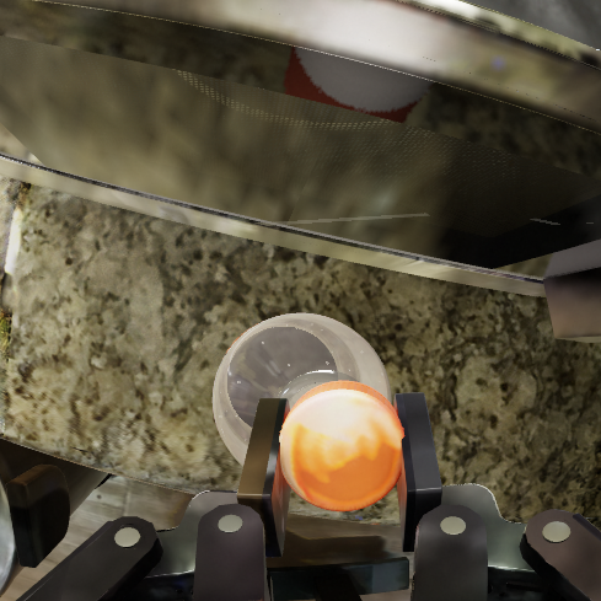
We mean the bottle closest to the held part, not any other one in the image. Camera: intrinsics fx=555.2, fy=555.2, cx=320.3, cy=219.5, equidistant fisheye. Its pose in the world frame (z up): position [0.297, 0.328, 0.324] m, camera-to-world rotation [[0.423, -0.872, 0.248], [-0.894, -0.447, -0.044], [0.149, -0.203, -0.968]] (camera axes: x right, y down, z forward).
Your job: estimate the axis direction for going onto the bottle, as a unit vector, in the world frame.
[0.00, 0.00, -1.00]
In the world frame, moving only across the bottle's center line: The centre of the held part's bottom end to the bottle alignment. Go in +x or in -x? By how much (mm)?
0.8 mm -x
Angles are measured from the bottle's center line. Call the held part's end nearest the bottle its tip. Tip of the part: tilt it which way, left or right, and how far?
11.4° to the left
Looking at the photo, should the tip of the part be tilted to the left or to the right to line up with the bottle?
To the left.
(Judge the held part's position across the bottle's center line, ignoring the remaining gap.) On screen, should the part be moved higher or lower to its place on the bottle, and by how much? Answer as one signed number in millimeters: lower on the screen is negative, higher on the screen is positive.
-0.8 mm
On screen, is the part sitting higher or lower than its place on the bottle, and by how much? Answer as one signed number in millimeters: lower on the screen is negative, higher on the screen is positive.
+0.8 mm
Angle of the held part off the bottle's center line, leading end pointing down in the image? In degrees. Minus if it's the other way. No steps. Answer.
-0.6
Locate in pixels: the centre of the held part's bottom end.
(342, 438)
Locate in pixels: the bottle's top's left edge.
(269, 425)
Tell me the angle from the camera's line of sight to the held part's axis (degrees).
11.3
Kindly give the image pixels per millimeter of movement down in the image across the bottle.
3.3
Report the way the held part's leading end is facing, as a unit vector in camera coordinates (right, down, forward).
[0.05, 0.20, 0.98]
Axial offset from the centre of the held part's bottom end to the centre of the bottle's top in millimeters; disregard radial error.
Hard to tell from nearly end-on: about 23 to 41 mm. A look from the side would help.
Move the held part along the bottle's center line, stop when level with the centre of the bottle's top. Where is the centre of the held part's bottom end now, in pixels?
(325, 421)
